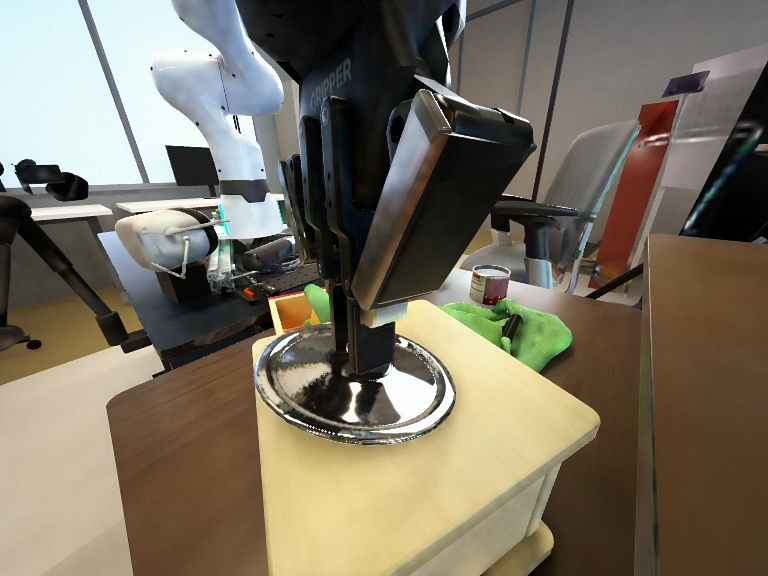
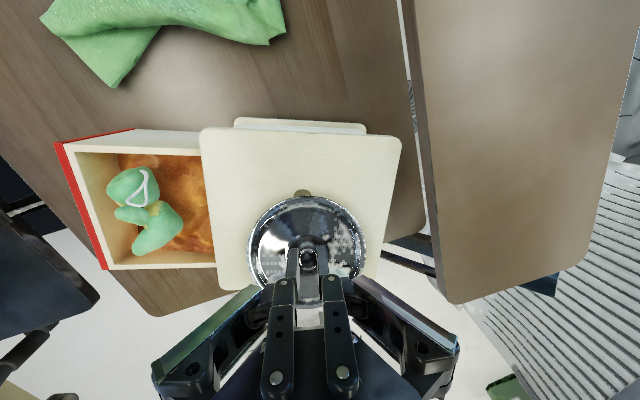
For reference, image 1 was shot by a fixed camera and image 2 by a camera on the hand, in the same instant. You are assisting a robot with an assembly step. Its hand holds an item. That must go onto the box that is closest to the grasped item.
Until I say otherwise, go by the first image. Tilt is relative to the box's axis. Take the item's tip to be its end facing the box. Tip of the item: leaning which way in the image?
Left

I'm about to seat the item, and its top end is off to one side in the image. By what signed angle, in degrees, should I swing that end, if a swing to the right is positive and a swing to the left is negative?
-12°

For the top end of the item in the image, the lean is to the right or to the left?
right

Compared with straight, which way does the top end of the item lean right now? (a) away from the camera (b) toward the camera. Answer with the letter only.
a

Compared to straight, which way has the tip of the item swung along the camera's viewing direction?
Toward the camera

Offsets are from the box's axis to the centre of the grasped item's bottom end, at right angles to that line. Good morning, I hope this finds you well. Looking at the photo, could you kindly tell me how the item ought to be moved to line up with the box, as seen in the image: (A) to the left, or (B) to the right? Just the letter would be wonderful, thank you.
B

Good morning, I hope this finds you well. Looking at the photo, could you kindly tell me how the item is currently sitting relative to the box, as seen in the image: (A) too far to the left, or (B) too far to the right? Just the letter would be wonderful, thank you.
A

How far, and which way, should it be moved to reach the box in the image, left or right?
19 mm right

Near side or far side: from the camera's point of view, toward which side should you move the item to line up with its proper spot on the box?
Far side

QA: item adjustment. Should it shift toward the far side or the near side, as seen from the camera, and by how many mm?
Far side, 13 mm

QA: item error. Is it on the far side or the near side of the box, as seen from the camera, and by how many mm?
Near side, 13 mm
